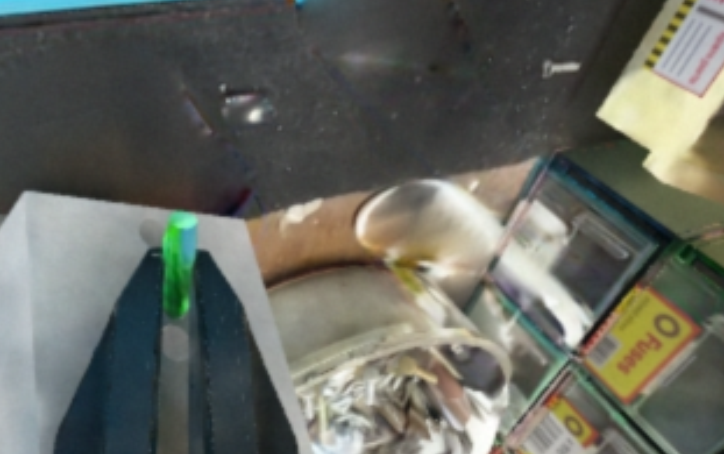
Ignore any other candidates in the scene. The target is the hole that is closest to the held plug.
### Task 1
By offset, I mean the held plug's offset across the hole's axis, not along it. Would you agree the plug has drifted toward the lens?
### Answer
Yes

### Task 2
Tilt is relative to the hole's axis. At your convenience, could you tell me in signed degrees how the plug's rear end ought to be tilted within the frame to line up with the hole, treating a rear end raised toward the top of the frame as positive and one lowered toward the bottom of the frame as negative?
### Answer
-30°

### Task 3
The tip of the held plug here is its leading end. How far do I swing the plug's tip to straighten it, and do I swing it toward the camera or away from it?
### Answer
7°, toward the camera

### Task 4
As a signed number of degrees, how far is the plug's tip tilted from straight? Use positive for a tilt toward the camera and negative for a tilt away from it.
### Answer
-7°

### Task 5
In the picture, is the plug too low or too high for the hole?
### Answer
It's too high in the picture.

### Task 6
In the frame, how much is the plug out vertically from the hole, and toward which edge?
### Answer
6.0 mm, toward the top edge
